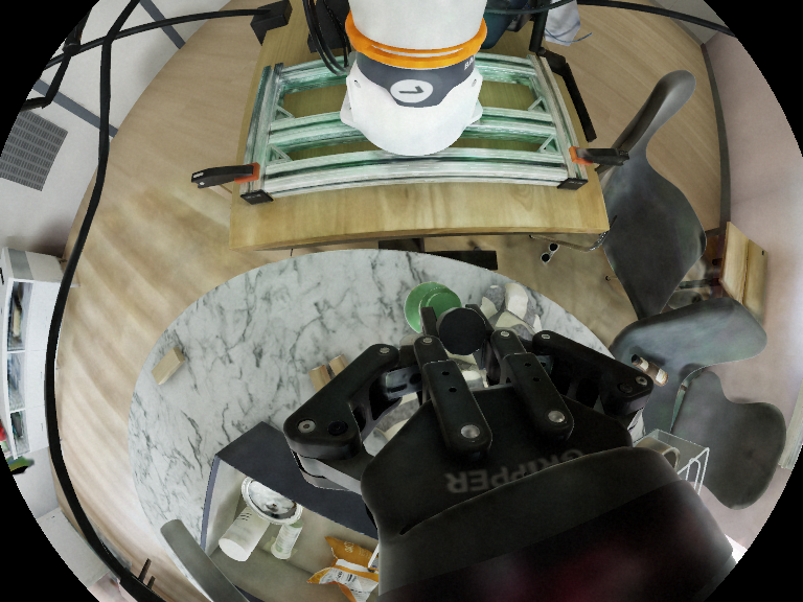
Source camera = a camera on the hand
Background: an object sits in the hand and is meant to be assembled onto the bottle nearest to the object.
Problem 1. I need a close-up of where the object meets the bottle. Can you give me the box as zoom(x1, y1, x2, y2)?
zoom(390, 280, 510, 400)
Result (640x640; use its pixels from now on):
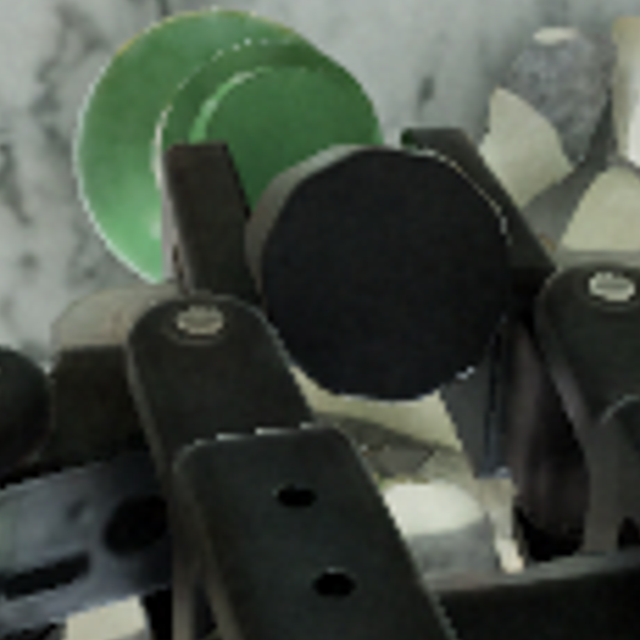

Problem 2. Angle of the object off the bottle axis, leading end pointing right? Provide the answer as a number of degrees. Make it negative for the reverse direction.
0

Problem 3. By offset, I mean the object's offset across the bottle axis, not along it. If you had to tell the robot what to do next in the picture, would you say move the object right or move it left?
I'd say move it left.

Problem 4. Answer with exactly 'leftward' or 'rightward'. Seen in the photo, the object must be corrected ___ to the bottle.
leftward

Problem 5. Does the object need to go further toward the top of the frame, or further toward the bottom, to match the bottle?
Further toward the top

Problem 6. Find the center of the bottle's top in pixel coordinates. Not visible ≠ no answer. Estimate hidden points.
[290, 154]

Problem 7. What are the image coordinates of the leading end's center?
[356, 265]

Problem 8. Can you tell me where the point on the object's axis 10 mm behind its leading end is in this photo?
[377, 274]

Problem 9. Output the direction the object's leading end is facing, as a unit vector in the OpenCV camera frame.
[0.00, 0.02, 1.00]

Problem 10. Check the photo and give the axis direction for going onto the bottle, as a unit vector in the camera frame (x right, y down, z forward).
[0.01, 0.03, 1.00]

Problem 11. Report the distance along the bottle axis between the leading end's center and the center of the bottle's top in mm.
Unclear when looking along the axis: about 23 to 41 mm. A side view would help.

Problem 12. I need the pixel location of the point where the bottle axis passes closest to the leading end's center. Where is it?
[331, 155]

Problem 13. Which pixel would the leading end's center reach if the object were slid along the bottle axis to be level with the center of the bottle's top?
[310, 246]
